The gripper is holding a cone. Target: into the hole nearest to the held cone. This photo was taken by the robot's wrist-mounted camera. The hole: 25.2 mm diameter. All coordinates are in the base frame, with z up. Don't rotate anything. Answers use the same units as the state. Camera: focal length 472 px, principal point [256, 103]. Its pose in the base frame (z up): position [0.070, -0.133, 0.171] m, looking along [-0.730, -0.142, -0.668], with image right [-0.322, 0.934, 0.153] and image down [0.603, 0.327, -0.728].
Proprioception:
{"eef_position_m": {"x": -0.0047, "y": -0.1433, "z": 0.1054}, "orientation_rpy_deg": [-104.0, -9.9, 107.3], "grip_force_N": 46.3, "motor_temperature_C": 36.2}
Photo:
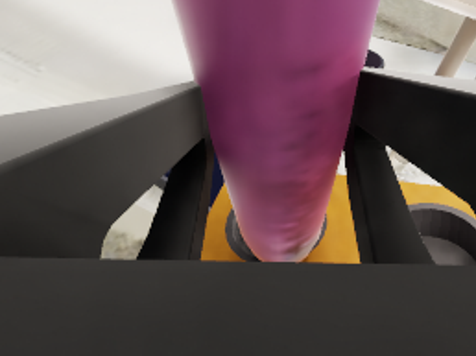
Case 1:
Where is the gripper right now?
{"x": -0.0047, "y": -0.1433, "z": 0.1054}
